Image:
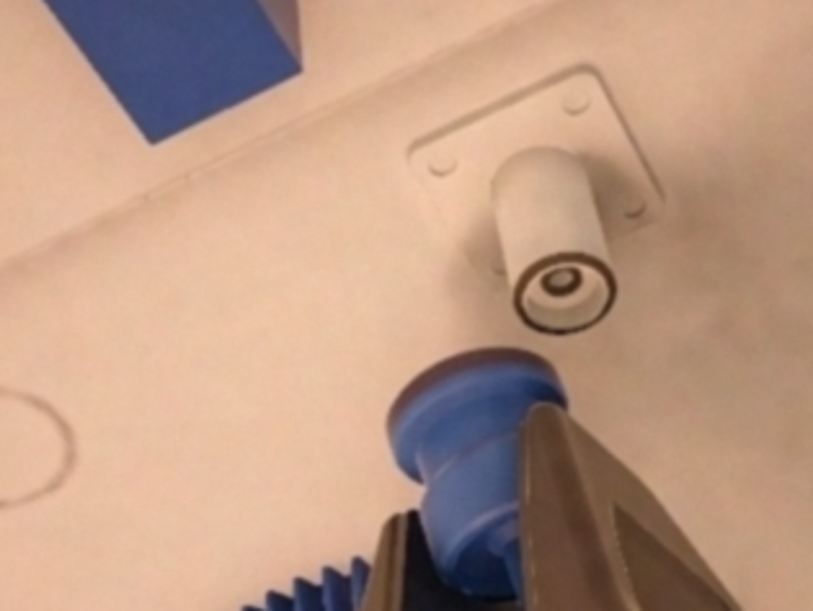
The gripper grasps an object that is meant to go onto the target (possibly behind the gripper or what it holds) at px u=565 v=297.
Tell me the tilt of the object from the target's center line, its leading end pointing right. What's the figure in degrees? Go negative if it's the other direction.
-8

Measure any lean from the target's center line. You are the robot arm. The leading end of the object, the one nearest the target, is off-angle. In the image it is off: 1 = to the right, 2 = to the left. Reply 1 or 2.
2

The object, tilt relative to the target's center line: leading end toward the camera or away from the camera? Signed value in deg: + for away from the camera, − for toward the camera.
-11

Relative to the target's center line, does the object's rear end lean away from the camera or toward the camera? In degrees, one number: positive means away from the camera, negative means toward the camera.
11

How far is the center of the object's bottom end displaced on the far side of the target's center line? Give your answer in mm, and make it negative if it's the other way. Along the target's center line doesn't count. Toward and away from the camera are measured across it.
5.3

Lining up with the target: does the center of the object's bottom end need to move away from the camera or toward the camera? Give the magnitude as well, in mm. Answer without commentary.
Toward, 5.3 mm

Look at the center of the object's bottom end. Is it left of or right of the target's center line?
Left

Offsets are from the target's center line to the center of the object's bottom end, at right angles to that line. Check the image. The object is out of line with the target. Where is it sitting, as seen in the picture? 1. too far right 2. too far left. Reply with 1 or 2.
2

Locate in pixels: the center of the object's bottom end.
(471, 403)

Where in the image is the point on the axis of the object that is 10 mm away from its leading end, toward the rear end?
(507, 501)

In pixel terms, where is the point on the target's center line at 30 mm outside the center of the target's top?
(630, 570)

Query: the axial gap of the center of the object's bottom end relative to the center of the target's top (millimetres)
4.3 mm

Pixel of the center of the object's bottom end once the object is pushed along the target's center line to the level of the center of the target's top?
(465, 368)

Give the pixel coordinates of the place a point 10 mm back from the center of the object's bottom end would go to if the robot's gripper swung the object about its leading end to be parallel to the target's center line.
(486, 490)

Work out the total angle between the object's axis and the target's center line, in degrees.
14°
